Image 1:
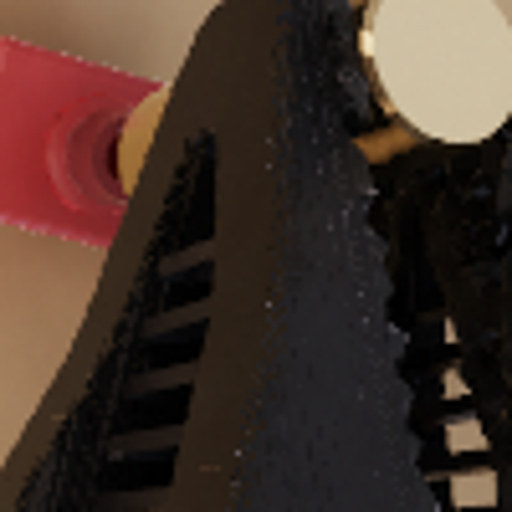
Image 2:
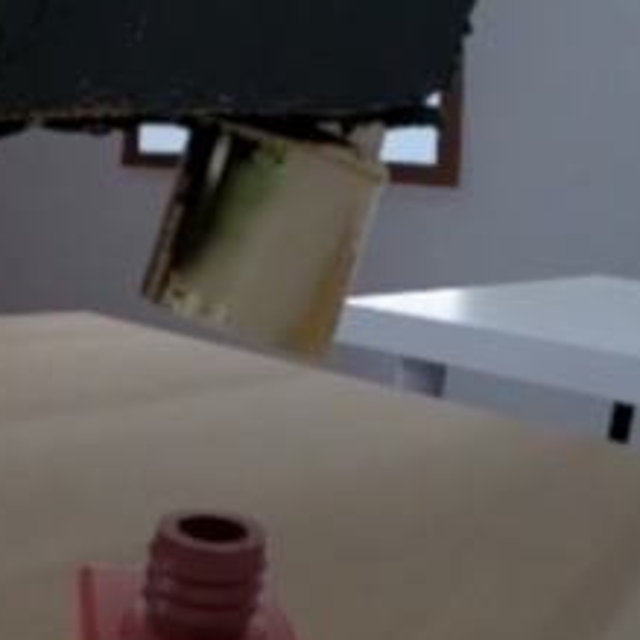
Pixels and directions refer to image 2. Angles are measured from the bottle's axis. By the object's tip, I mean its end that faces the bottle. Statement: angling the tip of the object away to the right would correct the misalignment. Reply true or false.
true

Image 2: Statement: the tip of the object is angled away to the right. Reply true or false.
false
